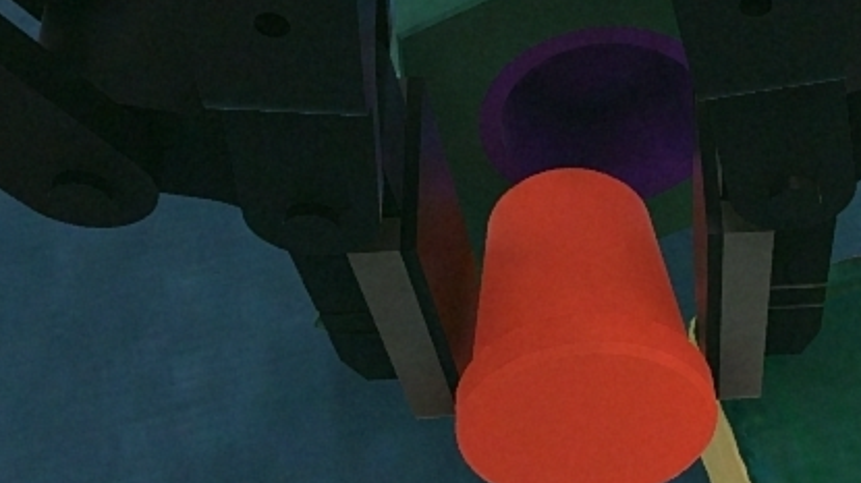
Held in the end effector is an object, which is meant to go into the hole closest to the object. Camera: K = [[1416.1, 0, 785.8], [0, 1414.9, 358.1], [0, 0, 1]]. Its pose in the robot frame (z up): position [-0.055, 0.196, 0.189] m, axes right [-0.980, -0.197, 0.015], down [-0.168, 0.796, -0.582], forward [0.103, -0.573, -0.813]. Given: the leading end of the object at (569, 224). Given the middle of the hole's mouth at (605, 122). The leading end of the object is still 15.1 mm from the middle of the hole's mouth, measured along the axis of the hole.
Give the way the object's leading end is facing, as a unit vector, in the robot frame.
[0.35, -0.93, -0.09]

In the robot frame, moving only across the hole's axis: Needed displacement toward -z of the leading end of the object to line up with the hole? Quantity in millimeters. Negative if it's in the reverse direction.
-2.1

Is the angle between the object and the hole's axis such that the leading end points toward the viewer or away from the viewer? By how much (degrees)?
5 deg away

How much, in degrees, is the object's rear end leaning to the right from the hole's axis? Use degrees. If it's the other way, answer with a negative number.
-1

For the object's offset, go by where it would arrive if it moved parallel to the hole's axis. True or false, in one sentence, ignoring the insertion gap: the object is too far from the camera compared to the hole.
True, it is too far from the camera.

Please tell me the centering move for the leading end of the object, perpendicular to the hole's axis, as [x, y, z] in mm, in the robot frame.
[-6.1, -2.5, 2.1]
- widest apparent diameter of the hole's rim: 208 px
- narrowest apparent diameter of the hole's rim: 149 px
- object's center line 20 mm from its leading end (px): (580, 341)
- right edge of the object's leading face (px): (649, 215)
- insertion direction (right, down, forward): [-0.19, -0.80, 0.57]
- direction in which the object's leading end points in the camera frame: [-0.17, -0.75, 0.64]
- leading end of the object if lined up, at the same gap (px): (619, 206)
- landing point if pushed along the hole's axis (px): (557, 140)
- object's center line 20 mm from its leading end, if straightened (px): (586, 349)
